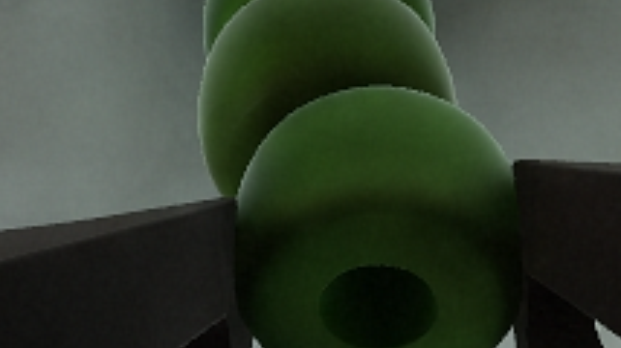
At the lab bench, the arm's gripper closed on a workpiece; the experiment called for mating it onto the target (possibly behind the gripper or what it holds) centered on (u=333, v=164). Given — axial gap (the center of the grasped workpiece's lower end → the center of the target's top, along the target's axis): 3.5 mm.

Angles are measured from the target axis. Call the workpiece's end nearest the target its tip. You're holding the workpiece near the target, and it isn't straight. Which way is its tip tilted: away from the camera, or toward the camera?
away

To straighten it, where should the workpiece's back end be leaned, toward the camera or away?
It should be leaned away from the camera.

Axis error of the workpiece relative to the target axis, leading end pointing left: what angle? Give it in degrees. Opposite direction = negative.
-6

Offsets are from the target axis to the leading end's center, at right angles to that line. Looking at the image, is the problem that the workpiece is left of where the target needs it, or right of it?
It's right of it.

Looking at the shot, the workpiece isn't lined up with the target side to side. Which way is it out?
Right
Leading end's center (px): (380, 182)
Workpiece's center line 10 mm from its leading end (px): (379, 246)
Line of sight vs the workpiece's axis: 39 degrees
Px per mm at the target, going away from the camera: 7.4
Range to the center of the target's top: 11.9 cm
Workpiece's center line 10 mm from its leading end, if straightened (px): (391, 248)
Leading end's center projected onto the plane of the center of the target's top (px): (377, 161)
